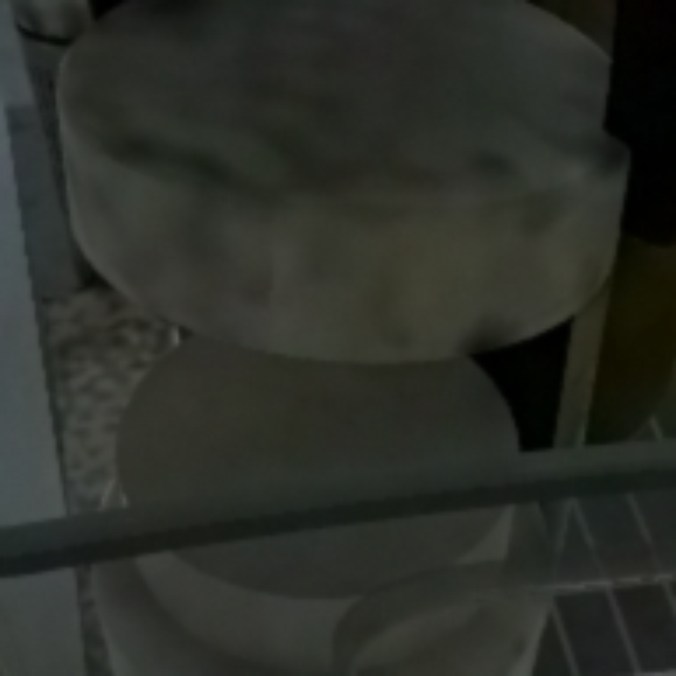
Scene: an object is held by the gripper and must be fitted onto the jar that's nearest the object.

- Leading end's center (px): [344, 201]
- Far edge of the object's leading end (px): [333, 77]
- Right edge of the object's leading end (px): [612, 221]
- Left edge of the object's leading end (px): [71, 198]
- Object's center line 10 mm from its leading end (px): [346, 103]
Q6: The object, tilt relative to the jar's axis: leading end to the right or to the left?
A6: Left
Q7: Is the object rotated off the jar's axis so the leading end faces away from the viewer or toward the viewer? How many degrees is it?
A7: 5 degrees toward
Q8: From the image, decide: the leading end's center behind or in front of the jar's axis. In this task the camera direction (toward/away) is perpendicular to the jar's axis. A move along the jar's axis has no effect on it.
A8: Behind
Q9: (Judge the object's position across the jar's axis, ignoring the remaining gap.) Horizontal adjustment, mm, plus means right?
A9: -3 mm
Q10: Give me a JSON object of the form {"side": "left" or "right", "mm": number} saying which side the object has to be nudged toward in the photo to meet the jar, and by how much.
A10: {"side": "left", "mm": 3}
